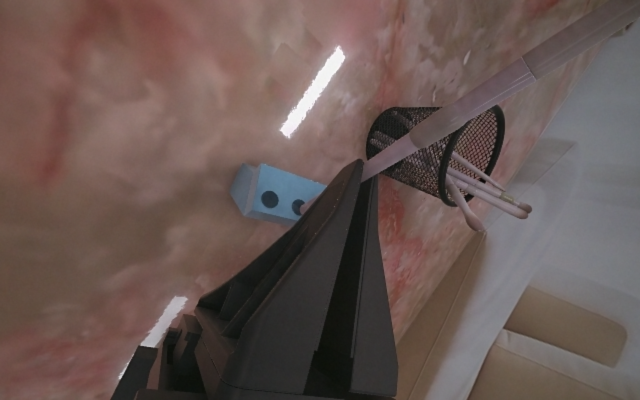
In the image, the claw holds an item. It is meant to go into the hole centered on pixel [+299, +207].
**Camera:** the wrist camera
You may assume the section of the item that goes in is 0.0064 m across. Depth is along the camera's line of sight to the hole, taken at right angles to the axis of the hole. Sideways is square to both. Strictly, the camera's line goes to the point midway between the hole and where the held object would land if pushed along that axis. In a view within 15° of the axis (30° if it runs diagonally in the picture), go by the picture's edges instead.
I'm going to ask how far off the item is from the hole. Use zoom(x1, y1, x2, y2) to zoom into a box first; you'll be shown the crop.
zoom(250, 150, 350, 250)
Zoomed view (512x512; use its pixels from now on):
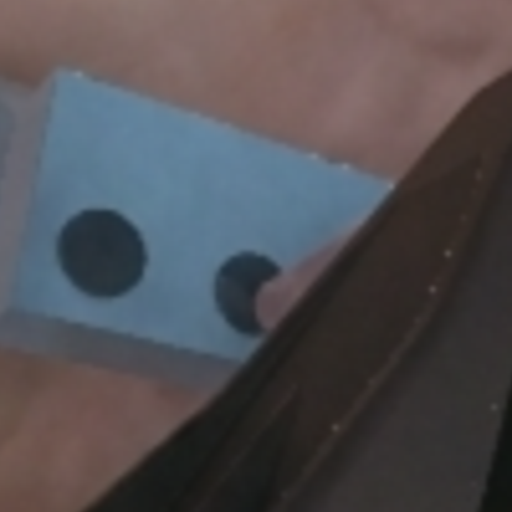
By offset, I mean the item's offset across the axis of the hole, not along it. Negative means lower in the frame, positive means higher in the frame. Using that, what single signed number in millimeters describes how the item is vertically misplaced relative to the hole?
-3.1 mm
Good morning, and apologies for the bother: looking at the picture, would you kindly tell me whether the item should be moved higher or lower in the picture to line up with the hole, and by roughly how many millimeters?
Higher, by 3.1 mm
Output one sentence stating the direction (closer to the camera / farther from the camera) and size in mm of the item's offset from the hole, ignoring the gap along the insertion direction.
The item is 7.2 mm closer to the camera.
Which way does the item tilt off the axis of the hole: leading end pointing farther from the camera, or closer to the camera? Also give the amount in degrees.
Can't tell exactly from this view: somewhere between 17° closer and 12° farther. A closer look or another angle would help.
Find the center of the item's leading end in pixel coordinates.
x=267, y=314
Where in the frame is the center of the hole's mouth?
x=253, y=293
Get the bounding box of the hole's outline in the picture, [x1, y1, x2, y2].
[214, 252, 291, 336]
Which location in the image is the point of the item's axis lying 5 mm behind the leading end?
x=289, y=301
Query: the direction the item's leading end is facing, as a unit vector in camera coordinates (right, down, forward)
[-0.56, 0.35, 0.75]
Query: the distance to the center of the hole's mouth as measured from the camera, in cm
15.1 cm
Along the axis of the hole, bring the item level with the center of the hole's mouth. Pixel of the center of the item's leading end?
x=220, y=336
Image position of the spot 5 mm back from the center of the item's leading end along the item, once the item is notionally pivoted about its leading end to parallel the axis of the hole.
x=288, y=305
